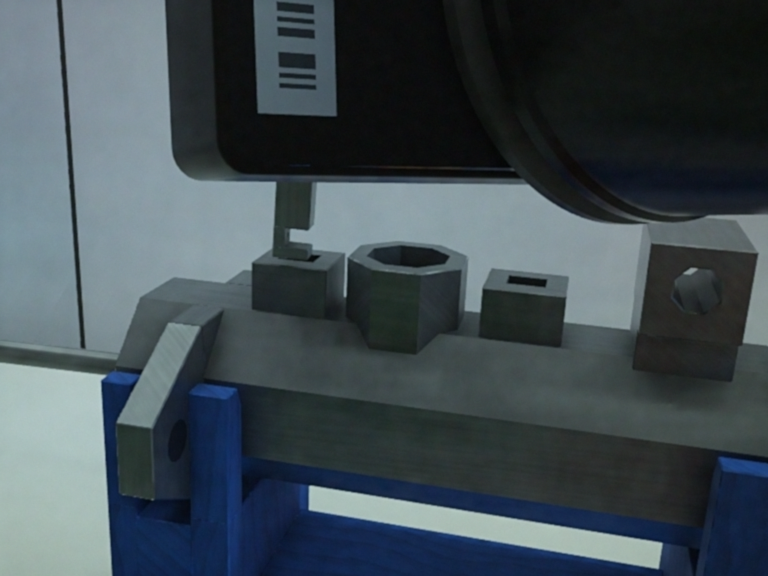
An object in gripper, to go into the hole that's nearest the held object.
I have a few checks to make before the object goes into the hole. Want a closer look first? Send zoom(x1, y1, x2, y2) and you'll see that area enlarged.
zoom(220, 170, 380, 330)
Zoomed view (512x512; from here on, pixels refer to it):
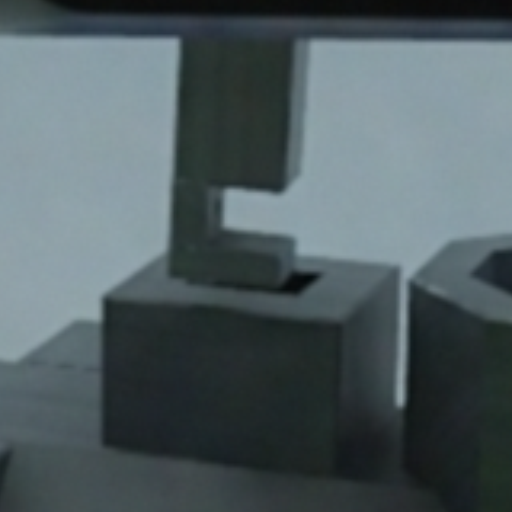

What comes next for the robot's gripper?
Swing the object's top 3° left, pivoting on its bottom. Roll it 6° clockwise, as seen from its top. Shift the object 0.0017 m right and 0.0087 m to the far side. Then guide it straight in.

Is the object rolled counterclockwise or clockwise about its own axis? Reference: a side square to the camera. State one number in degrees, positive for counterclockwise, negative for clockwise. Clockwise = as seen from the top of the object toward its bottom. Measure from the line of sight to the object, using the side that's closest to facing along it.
-12
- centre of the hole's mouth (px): (255, 278)
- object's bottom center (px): (230, 274)
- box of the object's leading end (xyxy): [164, 257, 295, 292]
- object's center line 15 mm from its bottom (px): (244, 63)
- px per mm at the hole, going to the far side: 3.7
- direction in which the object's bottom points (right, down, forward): [-0.09, 0.95, 0.29]
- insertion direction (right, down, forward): [-0.04, 0.95, 0.30]
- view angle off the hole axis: 74°
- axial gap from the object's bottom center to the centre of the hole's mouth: 0.0027 m
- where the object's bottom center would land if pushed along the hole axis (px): (230, 311)
